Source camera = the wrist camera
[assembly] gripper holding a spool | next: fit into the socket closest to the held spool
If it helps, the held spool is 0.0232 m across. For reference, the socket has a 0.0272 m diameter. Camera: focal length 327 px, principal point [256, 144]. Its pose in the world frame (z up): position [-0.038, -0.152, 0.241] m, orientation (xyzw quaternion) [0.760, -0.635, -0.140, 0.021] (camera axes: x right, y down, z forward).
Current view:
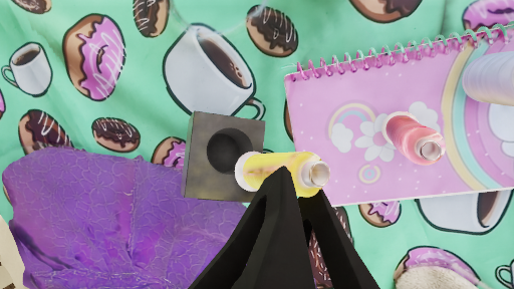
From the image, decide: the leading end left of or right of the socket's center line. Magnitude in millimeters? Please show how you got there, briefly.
Leading end at [252, 171], socket at [230, 151]
Gap along the axis ≈ 3.5 mm
Pushed straight in, it lands at [251, 171]
Its miss has a component of 21.1 px right
Scale that way ≈ 1.68 px/mm
Offset = 21.1 / 1.68 = 12.6 mm
Answer: 12.6 mm right
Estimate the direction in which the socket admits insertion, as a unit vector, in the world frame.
[-0.33, 0.40, -0.86]
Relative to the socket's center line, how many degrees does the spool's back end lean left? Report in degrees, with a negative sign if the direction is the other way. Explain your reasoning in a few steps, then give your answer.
Leading end at [252, 171]
50 mm back along its center line: [301, 173]
If it were straight, that would be at [284, 173]
The difference has a component of 18.5 px right
At about 2.15 px/mm, that's 18.5 / 2.15 = 8.6 mm
Its back end leans asin(8.6 / 50) = 10° that way, so its leading end points left
Answer: -10
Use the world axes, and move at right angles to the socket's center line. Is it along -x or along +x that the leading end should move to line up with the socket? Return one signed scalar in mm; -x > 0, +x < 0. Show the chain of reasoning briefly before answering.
Move right ≈ -12.5 mm, along [0.07, -0.89, -0.44]
Move down in the image ≈ -11.6 mm, along [-0.94, -0.20, 0.27]
x: -12.5 × 0.07 + -11.6 × -0.94 = 10.0 mm
Answer: -10.0
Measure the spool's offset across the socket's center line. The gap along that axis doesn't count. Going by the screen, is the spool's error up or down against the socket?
The error is down on the screen.
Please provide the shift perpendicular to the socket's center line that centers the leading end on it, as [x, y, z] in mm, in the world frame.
[10.1, 13.6, 2.4]
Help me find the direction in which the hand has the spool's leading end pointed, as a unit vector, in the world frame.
[-0.33, 0.55, -0.77]
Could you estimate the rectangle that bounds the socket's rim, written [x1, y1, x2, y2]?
[206, 127, 253, 174]
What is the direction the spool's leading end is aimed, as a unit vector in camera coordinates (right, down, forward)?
[-0.44, 0.05, 0.90]
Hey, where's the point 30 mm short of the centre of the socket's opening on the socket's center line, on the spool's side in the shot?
[242, 148]
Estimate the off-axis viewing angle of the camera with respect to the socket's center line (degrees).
12
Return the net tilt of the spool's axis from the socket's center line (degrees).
10
